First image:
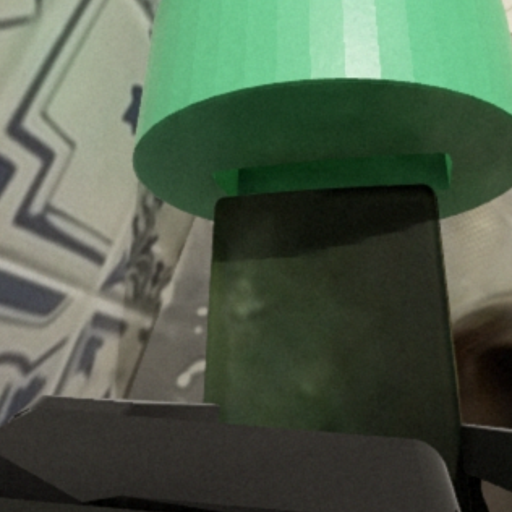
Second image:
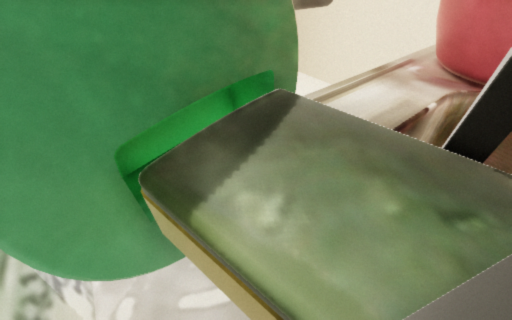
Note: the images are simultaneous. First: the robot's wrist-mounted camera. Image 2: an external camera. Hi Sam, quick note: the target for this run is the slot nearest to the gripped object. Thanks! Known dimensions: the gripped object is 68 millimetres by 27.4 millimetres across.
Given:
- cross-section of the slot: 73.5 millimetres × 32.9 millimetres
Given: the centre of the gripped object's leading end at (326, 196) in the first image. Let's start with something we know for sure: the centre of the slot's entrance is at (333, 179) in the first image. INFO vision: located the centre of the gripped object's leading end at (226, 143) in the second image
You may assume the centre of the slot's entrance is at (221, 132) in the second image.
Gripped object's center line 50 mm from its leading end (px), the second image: (357, 219)

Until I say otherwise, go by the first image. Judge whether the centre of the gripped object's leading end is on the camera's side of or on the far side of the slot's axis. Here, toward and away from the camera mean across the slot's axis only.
Far side
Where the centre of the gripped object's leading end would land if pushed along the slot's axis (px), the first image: (325, 182)
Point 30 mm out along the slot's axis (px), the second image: (288, 163)

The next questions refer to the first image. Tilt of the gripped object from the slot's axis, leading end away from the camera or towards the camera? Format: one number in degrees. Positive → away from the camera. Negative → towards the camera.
-4
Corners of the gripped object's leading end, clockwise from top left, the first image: (212, 192), (432, 177), (430, 200), (236, 213)
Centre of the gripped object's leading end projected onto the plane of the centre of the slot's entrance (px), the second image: (216, 139)
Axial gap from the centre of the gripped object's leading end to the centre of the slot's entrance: 4.8 mm
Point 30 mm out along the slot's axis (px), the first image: (336, 277)

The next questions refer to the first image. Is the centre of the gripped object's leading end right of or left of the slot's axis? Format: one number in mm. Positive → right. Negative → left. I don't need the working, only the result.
-2.4

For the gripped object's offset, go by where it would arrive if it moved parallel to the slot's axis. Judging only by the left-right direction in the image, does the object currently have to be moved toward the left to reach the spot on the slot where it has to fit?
No

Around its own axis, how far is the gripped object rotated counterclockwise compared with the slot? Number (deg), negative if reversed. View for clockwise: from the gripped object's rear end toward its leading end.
-1

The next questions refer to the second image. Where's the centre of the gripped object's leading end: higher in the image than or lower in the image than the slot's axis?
Lower

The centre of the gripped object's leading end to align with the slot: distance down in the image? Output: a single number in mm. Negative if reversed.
-3.1
